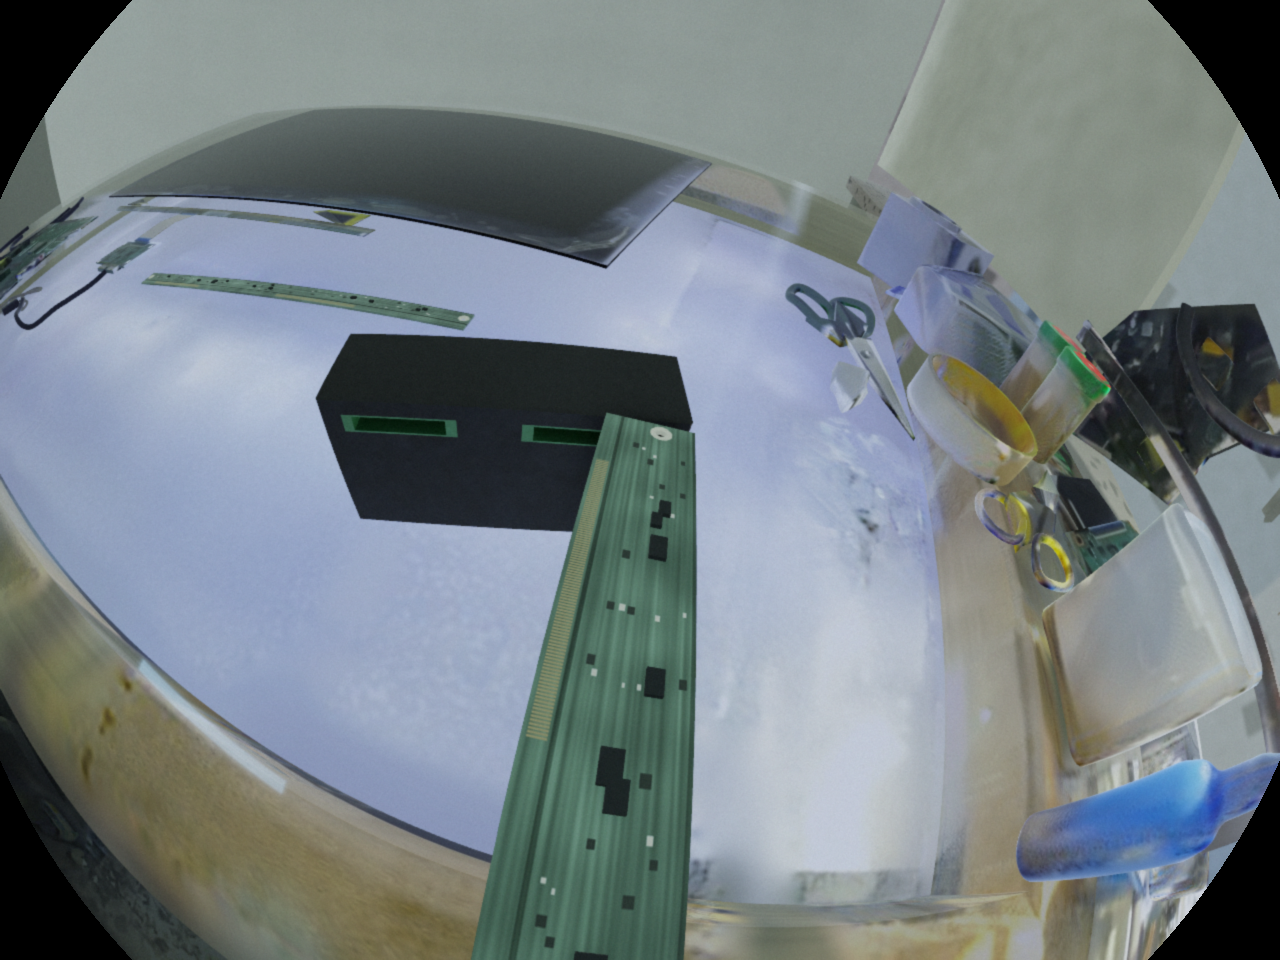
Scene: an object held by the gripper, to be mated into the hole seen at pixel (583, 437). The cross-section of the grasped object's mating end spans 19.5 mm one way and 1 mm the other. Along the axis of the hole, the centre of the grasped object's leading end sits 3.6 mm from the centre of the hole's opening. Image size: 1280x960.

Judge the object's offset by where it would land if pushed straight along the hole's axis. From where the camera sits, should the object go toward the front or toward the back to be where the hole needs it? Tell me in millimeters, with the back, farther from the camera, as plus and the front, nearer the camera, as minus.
+6 mm

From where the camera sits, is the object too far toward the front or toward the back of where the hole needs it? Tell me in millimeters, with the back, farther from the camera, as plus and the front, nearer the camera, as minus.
-6 mm

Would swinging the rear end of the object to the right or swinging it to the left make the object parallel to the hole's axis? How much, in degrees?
9.7 deg right

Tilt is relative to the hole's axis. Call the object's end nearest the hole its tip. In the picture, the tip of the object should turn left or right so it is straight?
left

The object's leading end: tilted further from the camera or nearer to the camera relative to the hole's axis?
further

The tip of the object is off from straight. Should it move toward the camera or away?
toward
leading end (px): (650, 424)
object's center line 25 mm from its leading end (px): (640, 498)
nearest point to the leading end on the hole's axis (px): (583, 449)
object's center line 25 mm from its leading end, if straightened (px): (665, 522)
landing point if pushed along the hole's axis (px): (648, 413)
